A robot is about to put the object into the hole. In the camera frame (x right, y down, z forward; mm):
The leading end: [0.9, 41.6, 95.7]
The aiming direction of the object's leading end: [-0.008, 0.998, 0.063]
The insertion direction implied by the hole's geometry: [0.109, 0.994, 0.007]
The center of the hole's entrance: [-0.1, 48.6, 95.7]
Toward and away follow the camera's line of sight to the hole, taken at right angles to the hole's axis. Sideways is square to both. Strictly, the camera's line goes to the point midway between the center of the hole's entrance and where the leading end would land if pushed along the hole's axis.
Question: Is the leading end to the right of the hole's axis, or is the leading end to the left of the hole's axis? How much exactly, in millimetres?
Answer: 2 mm right
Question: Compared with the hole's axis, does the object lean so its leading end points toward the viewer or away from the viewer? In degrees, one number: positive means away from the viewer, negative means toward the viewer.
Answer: 4
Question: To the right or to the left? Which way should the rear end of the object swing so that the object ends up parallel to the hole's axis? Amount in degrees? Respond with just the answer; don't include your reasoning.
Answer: 7 degrees left
